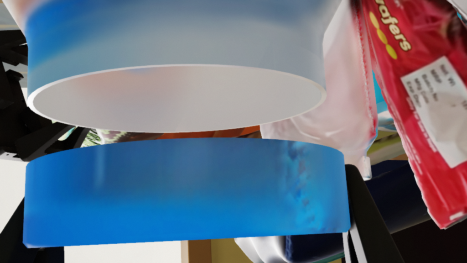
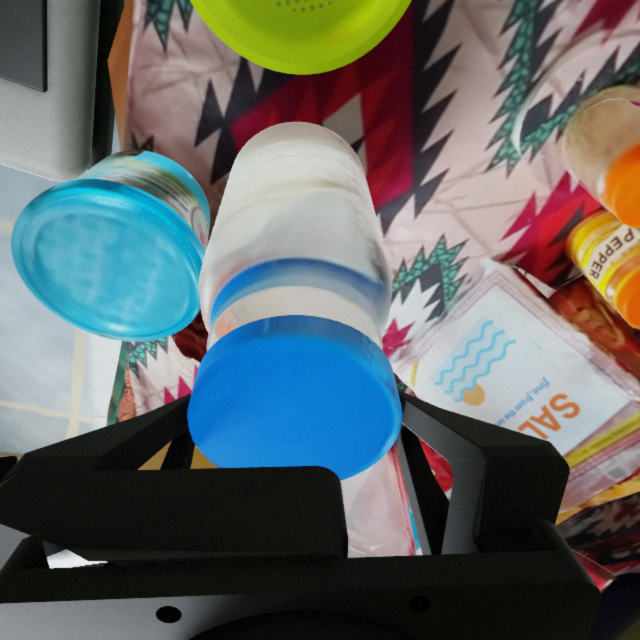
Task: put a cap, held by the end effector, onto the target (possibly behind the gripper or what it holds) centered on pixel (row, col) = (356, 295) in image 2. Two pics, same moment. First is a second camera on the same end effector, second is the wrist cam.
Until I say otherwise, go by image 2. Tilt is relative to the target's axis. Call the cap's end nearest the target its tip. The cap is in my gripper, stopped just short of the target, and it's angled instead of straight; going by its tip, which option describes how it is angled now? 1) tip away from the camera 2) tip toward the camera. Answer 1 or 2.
1

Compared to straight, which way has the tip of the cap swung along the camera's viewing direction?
Away from the camera

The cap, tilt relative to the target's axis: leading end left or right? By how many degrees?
0.2 degrees left

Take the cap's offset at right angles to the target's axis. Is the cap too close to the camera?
No.
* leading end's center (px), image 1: (189, 168)
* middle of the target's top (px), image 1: (181, 108)
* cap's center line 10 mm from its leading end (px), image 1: (190, 207)
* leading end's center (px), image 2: (296, 393)
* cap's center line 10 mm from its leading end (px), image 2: (296, 412)
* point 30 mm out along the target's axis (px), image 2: (294, 415)
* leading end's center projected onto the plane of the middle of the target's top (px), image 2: (296, 365)
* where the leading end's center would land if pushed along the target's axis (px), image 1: (187, 112)

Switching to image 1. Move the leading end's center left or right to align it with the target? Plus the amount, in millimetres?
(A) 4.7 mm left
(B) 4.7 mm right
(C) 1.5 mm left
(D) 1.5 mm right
C

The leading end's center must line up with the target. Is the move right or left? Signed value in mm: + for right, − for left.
-1.5

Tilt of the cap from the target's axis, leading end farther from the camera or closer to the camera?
farther
